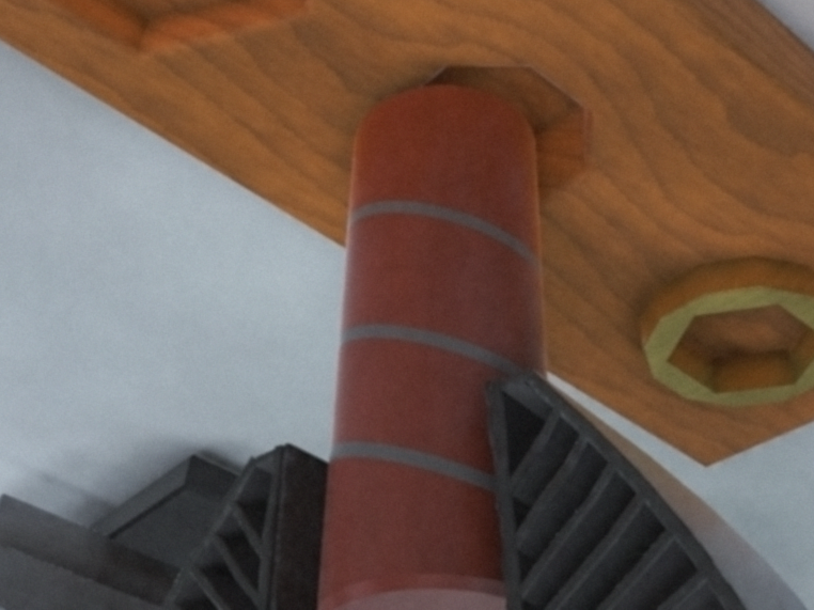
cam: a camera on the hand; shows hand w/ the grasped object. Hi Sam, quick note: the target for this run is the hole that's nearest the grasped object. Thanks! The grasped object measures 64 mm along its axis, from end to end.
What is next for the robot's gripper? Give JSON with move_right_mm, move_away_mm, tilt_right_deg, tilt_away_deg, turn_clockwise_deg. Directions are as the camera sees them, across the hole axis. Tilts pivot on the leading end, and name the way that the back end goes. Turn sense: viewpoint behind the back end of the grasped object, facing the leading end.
{"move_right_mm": 6.2, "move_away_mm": 2.4, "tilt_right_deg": -3, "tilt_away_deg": -4, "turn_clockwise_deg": 0}
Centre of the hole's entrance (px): (490, 142)
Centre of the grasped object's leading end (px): (444, 143)
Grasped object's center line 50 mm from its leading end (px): (440, 495)
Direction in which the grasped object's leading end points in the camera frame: [0.03, -0.78, 0.63]
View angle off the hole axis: 44°
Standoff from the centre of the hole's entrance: 3.2 mm
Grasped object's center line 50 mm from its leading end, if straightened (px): (413, 477)
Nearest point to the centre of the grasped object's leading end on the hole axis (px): (489, 159)
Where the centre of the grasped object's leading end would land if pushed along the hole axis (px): (445, 126)
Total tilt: 5°
